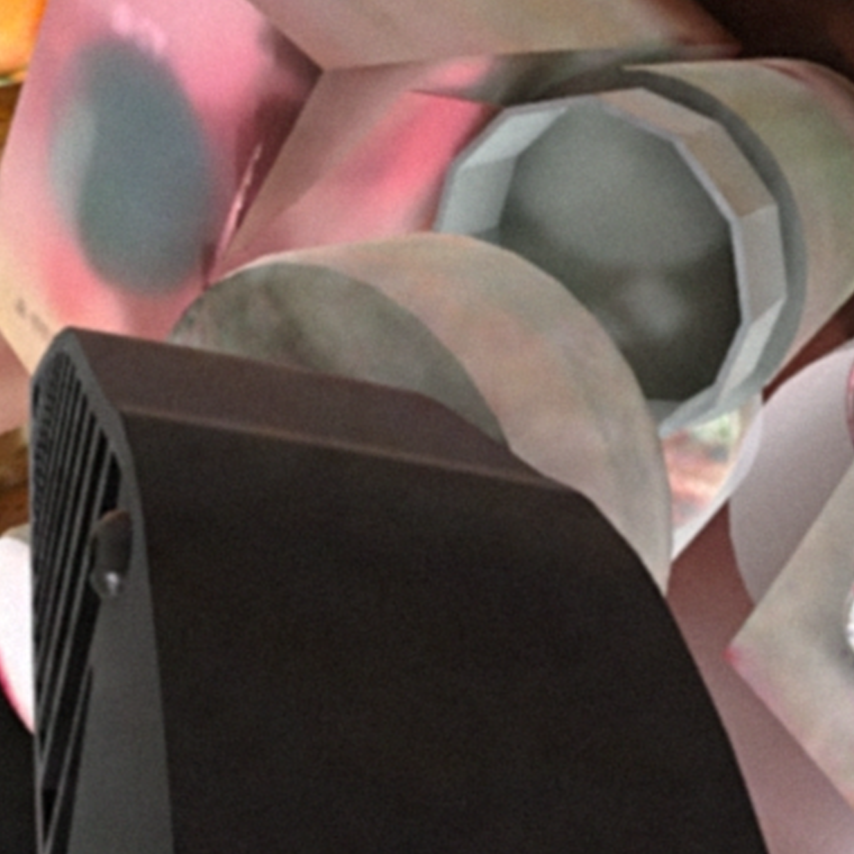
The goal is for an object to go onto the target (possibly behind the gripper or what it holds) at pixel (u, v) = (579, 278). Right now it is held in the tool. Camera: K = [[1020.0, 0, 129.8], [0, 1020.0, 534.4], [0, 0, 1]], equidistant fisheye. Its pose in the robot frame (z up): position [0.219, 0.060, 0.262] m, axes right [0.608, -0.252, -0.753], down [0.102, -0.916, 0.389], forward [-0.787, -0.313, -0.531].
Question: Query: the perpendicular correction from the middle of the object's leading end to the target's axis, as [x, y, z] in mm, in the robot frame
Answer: [-2.3, 16.1, 0.0]

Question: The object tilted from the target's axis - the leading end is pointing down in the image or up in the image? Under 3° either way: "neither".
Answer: down

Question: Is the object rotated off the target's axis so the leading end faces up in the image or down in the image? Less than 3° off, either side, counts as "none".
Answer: down

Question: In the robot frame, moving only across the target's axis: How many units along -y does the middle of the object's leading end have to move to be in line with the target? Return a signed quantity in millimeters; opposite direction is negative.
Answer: -16.1

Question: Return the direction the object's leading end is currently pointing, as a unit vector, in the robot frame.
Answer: [0.05, -0.13, -0.99]

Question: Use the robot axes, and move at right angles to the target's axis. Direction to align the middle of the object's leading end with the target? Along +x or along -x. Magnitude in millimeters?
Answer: -x, 2.3 mm

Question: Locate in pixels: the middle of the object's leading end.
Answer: [438, 495]

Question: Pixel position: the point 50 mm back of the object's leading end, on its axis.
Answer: [82, 631]

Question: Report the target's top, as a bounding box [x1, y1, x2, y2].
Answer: [431, 96, 750, 448]

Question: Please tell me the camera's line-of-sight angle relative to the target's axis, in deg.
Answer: 28.9°

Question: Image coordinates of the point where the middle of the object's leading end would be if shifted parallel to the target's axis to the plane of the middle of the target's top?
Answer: [608, 381]
